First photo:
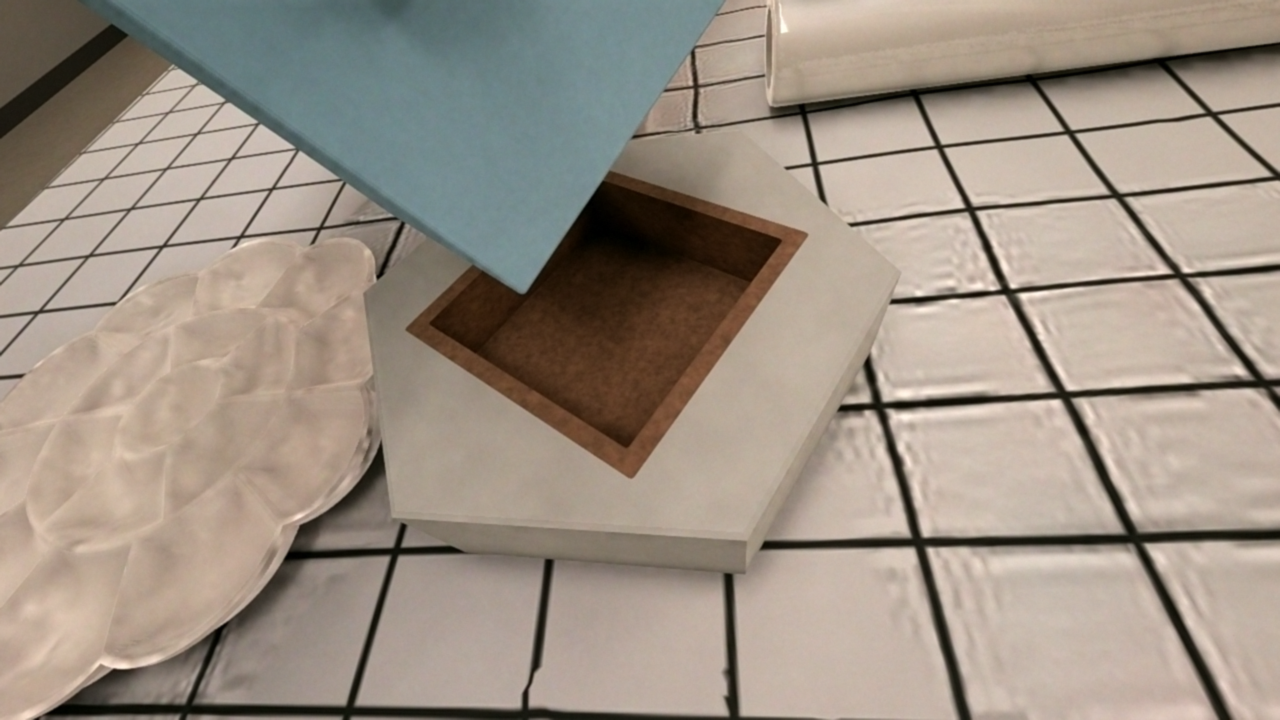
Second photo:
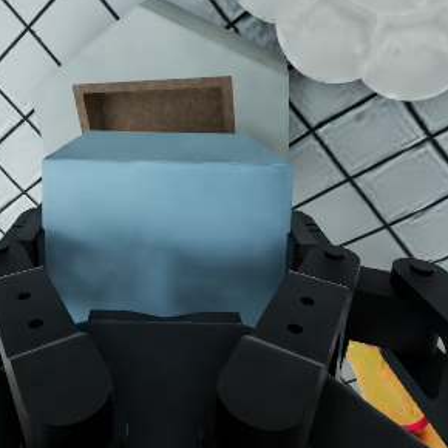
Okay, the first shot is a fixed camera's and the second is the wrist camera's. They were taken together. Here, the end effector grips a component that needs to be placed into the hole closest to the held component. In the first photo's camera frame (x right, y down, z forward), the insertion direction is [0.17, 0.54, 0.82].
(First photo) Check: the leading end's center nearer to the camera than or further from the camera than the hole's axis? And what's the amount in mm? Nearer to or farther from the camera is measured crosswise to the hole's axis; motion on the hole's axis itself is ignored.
14 mm further

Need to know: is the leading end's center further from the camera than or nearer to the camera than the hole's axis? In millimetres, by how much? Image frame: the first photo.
14 mm further

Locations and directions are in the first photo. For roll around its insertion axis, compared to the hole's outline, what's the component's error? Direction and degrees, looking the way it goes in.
Clockwise 6°

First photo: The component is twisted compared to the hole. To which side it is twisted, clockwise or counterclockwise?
Clockwise
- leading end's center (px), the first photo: (534, 121)
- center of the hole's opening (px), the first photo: (601, 282)
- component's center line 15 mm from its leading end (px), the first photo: (484, 65)
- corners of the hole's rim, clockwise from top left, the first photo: (427, 323), (584, 173), (783, 239), (628, 449)
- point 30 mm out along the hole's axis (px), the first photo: (571, 196)
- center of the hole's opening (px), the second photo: (157, 154)
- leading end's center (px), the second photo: (165, 208)
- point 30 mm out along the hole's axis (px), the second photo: (144, 182)
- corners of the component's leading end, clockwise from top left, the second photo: (87, 130), (247, 133), (239, 284), (87, 280)
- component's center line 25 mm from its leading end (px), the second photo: (165, 227)
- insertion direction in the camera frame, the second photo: [0.23, -0.43, 0.87]
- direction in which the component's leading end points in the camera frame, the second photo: [0.02, -0.13, 0.99]
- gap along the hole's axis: 42 mm
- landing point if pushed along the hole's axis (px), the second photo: (181, 164)
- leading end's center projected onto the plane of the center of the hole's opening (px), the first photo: (583, 254)

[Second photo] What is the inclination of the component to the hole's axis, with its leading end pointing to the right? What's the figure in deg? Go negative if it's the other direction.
-5
